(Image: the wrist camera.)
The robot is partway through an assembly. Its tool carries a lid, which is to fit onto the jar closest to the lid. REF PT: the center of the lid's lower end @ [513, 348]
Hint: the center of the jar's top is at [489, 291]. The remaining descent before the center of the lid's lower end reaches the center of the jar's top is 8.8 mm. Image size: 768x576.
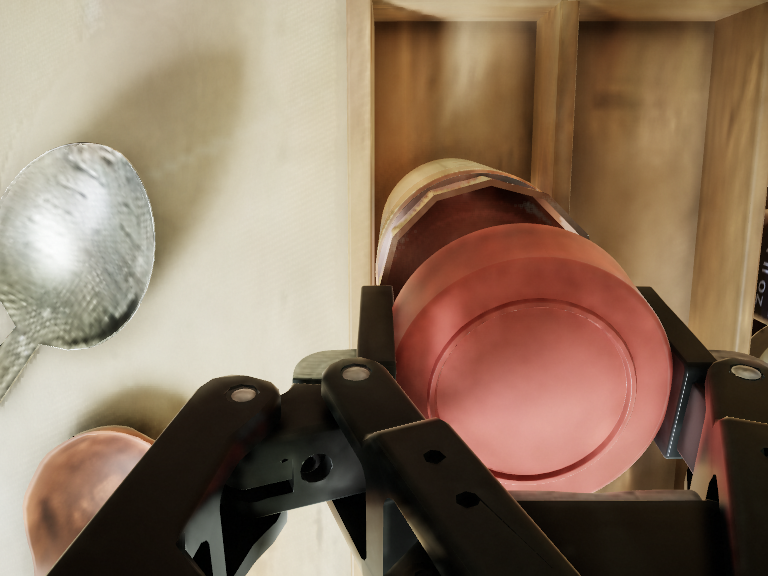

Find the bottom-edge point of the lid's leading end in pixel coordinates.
[505, 459]

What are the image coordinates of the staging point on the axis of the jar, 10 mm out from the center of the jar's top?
[495, 300]

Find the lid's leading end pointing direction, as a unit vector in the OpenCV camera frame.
[-0.01, -0.36, 0.93]

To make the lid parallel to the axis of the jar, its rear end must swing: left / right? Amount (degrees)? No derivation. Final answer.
left, 1 deg

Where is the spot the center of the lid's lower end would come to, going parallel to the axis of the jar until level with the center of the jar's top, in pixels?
[507, 338]

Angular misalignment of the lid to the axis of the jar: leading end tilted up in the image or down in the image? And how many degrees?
up, 10 deg

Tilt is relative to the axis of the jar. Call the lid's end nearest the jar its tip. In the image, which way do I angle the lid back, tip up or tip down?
Tip down

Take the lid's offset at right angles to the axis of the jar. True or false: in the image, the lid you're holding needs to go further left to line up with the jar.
True

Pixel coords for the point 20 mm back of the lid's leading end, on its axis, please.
[532, 395]

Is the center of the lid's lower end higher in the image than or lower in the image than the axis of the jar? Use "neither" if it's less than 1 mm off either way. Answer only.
lower

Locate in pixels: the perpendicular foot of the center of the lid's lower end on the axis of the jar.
[495, 299]
